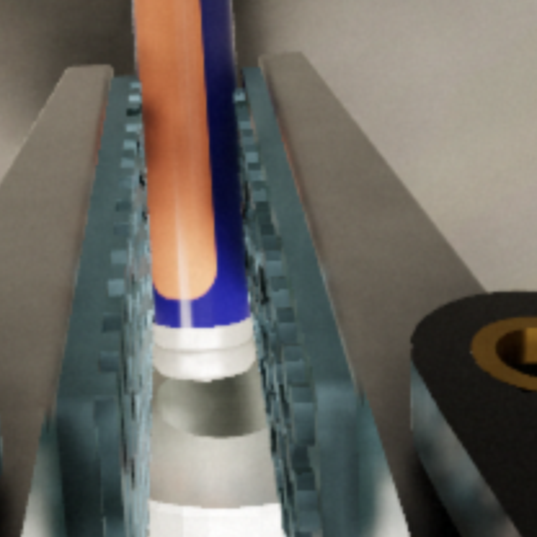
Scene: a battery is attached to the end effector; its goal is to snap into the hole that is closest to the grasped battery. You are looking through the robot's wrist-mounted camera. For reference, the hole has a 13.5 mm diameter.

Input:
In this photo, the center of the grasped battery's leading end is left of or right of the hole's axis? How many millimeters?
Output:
1.6 mm left
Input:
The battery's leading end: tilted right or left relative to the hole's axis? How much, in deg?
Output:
1.2° right
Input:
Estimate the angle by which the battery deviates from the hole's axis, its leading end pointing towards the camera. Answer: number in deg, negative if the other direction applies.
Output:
15.2
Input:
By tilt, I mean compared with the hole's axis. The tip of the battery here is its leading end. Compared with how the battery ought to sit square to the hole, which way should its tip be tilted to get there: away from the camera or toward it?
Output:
Away from the camera
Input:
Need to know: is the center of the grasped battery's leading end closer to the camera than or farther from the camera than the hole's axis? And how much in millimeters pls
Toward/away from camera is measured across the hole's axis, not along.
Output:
0.6 mm closer
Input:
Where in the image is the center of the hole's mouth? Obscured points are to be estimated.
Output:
(221, 397)
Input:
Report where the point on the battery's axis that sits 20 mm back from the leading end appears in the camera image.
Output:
(192, 176)
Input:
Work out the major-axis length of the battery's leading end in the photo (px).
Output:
100
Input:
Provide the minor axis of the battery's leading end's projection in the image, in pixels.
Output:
29
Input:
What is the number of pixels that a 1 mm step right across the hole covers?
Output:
9.8
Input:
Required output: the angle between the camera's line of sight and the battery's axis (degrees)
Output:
74.0
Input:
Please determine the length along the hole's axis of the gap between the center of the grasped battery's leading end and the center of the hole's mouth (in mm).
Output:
2.9
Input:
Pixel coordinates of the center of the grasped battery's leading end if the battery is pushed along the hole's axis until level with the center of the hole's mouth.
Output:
(206, 401)
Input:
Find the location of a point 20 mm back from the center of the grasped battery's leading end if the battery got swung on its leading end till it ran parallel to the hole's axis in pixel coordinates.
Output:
(197, 189)
